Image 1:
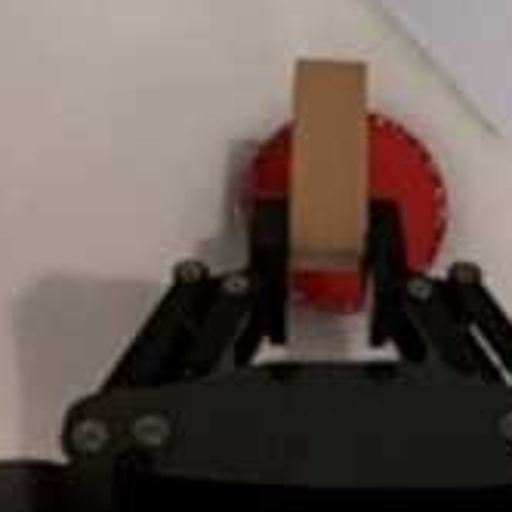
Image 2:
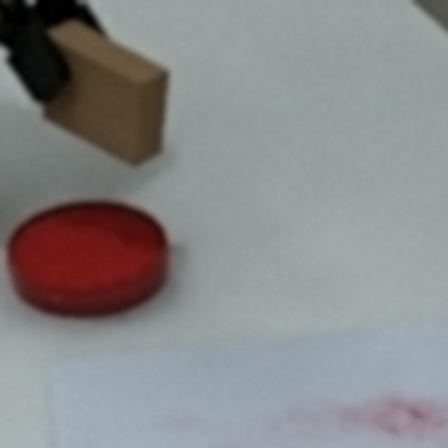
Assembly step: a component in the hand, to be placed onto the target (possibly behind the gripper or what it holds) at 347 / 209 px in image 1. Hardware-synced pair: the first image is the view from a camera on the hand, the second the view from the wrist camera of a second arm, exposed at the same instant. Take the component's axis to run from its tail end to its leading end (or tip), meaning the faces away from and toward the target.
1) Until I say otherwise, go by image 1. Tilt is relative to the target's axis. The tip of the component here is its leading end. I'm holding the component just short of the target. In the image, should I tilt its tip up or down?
Up
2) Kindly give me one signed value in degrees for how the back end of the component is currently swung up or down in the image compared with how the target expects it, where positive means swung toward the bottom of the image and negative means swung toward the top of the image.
-8.0°
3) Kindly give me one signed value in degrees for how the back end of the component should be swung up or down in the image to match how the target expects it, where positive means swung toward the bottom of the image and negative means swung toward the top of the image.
+8.0°
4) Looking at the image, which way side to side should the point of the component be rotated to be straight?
Left
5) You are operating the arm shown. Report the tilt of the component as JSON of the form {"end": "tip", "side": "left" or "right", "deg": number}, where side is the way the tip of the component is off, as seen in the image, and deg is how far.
{"end": "tip", "side": "right", "deg": 5.2}
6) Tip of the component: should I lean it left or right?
Left.
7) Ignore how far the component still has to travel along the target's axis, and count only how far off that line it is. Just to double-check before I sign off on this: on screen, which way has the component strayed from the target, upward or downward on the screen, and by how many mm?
Upward, 2.9 mm
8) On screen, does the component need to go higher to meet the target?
No
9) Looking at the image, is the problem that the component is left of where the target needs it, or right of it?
It's left of it.
